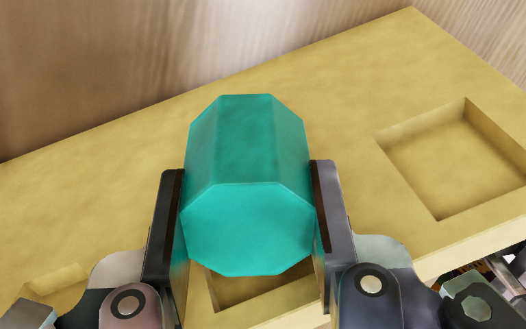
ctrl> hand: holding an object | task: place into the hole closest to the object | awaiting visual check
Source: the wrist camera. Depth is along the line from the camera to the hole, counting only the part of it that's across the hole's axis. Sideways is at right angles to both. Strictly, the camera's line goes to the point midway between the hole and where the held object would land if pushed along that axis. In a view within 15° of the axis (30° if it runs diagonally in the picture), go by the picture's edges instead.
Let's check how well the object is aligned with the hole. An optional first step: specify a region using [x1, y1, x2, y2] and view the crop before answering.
[100, 30, 390, 320]
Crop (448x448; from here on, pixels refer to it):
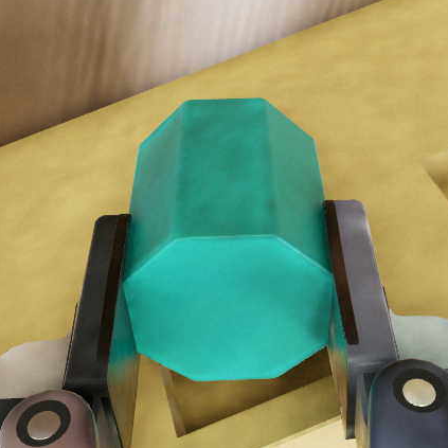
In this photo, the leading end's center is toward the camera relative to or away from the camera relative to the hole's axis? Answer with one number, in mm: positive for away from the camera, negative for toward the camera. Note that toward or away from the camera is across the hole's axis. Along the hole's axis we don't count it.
0.3
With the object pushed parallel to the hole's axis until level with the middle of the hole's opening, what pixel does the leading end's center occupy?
[238, 312]
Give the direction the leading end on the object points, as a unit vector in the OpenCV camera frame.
[0.01, 0.76, 0.65]
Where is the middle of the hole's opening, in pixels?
[240, 312]
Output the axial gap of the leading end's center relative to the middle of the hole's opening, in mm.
4.9
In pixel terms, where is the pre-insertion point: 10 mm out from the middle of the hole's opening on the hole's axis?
[228, 286]
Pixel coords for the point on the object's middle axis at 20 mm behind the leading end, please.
[230, 230]
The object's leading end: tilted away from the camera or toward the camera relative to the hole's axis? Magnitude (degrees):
3 degrees toward
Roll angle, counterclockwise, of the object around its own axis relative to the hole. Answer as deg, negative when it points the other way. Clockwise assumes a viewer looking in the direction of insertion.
-15
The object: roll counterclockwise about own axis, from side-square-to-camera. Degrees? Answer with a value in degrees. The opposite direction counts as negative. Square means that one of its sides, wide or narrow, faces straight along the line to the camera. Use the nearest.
-1
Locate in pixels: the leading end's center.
[233, 299]
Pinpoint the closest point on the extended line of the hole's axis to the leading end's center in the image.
[234, 300]
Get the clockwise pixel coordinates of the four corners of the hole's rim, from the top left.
[136, 273], [290, 212], [365, 360], [177, 438]
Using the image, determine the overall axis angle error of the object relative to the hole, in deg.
14
